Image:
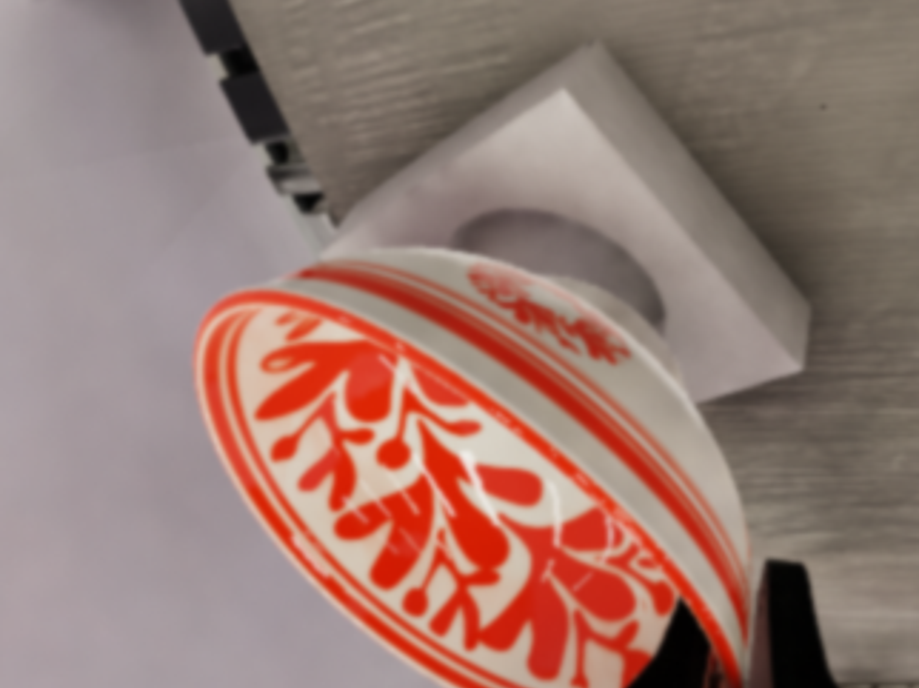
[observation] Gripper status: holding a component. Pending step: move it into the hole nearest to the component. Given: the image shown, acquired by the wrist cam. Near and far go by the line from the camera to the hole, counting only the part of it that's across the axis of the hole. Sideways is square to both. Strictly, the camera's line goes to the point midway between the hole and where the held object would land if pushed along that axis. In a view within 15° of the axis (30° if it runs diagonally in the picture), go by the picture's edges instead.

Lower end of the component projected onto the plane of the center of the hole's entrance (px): [600, 330]
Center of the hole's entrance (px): [549, 302]
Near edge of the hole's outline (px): [579, 221]
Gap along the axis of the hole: 11.3 mm
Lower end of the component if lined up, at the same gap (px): [533, 339]
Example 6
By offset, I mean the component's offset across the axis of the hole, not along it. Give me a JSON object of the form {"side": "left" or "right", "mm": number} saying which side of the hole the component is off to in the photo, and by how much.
{"side": "right", "mm": 13.0}
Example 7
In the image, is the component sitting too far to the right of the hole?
Yes
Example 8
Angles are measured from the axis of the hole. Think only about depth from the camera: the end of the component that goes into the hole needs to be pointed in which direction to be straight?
Toward the camera
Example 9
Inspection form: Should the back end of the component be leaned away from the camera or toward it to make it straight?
The back end should be leaned 3° away from the camera.
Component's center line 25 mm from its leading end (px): [527, 443]
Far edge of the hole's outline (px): [526, 367]
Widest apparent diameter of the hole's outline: 237 px
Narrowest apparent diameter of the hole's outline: 154 px
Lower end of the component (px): [587, 367]
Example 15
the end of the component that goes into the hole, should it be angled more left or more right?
left
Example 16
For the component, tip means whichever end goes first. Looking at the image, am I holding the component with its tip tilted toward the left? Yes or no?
No
